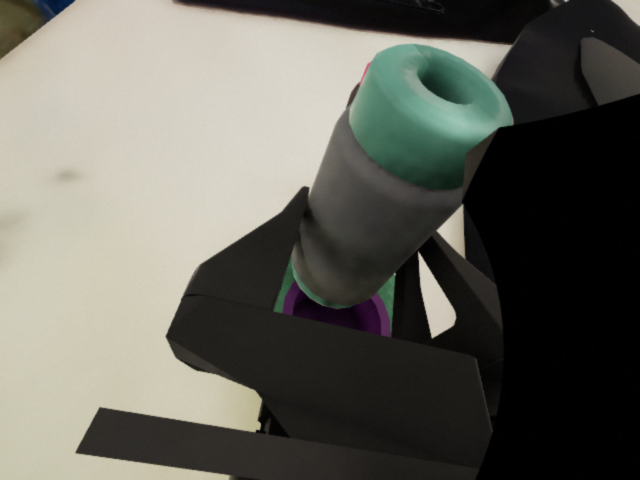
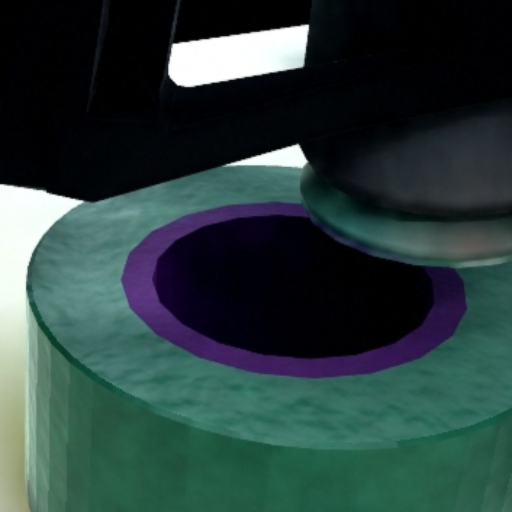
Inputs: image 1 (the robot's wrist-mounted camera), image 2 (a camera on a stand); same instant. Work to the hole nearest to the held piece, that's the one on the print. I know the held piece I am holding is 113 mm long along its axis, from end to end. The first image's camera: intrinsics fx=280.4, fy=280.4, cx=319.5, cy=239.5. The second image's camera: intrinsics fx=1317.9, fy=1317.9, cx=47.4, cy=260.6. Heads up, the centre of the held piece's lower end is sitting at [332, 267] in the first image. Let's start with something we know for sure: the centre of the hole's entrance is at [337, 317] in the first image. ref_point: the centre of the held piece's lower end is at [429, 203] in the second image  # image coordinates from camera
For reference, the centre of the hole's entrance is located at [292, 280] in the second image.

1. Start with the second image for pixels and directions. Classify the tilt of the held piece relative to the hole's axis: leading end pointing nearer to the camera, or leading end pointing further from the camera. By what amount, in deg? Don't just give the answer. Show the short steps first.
If it were straight, the held piece would be seen about 64° from end-on
It's seen about 63° from end-on
Its back end leans 64 - 63 = 1° nearer to the camera, so its leading end points further from the camera
Answer: further, 1°

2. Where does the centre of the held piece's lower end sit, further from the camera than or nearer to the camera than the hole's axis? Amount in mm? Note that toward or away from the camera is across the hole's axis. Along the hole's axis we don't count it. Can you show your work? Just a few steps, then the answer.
The second image: leading end at [429, 203], hole at [292, 280]
The first image: leading end at [332, 267], hole at [337, 317]
Let g be the gap along the axis, d the offset away from the second image's camera, and s the offset to the right in the second image
s ≈ 23.1 mm
In the second image it looks 17.7 mm out along the axis: 0.86 g + 0.5 d - 0.03 s = 17.7
In the first image it looks -21.7 mm across the axis (right is positive): -0.86 d - 0.51 s = -21.7
Solving: g = 14.7 mm, d = 11.5 mm
Answer: further, 11.5 mm

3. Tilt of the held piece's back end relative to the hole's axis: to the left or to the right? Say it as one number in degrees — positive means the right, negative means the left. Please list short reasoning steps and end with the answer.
Leading end at [429, 203]
10 mm back along its center line: [437, 155]
If it were straight, that would be at [438, 155]
The difference has a component of 1.0 px to the left
At about 5.57 px/mm, that's 1.0 / 5.57 = 0.2 mm
Its back end leans asin(0.2 / 10) = 1° that way, so its leading end points to the right
Answer: -1

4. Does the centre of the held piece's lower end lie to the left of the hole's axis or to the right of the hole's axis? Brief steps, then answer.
Leading end at [429, 203], hole at [292, 280]
Gap along the axis ≈ 14.5 mm
Pushed straight in, it lands at [417, 269]
Its miss has a component of 122.2 px to the right
Scale that way ≈ 5.29 px/mm
Offset = 122.2 / 5.29 = 23.1 mm
Answer: right
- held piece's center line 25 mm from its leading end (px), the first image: [345, 247]
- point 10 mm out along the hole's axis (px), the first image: [342, 312]
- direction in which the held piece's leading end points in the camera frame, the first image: [-0.21, 0.49, 0.84]
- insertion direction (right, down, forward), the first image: [-0.21, 0.51, 0.83]
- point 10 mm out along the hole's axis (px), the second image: [298, 234]
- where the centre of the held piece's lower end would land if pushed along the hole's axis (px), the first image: [327, 277]

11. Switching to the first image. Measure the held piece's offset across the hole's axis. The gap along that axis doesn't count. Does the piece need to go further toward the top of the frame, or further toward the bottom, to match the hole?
Further toward the bottom

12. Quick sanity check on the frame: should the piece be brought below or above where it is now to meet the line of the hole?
Below
